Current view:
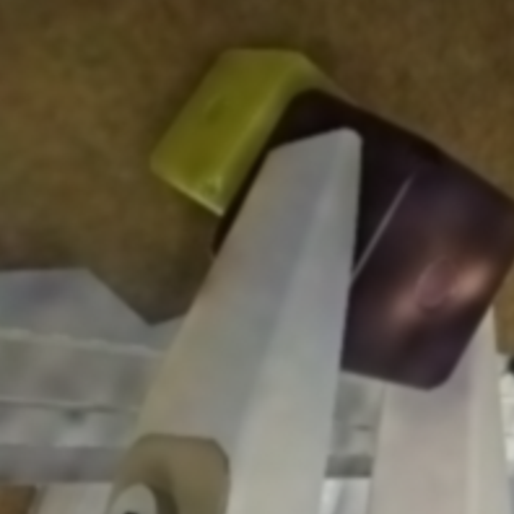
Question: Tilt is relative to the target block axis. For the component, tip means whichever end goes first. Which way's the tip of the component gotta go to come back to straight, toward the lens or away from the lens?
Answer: Away
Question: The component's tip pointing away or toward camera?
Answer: toward
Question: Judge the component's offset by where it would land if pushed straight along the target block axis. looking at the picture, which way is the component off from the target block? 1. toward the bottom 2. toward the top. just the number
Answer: 1
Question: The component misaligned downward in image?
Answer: Yes
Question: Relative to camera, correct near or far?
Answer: Far
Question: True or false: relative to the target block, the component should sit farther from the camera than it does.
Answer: True
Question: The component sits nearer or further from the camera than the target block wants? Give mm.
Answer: Nearer, 2.1 mm.
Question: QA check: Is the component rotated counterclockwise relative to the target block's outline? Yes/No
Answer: Yes
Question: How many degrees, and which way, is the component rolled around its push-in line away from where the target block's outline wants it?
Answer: 9° counterclockwise.
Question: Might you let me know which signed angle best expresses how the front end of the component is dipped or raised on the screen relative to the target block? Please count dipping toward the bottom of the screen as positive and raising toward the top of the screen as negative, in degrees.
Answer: -11°
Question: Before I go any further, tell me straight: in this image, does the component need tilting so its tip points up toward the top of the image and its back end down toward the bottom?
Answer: No
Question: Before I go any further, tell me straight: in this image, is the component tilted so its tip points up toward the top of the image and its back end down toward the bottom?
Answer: Yes
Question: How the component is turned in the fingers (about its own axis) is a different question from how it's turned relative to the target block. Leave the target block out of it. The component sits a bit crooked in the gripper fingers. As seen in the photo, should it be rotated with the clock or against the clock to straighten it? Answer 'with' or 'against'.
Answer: with
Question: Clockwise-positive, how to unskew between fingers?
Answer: +8°
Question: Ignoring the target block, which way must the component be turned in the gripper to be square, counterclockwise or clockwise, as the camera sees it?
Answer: It must be turned clockwise in the gripper.
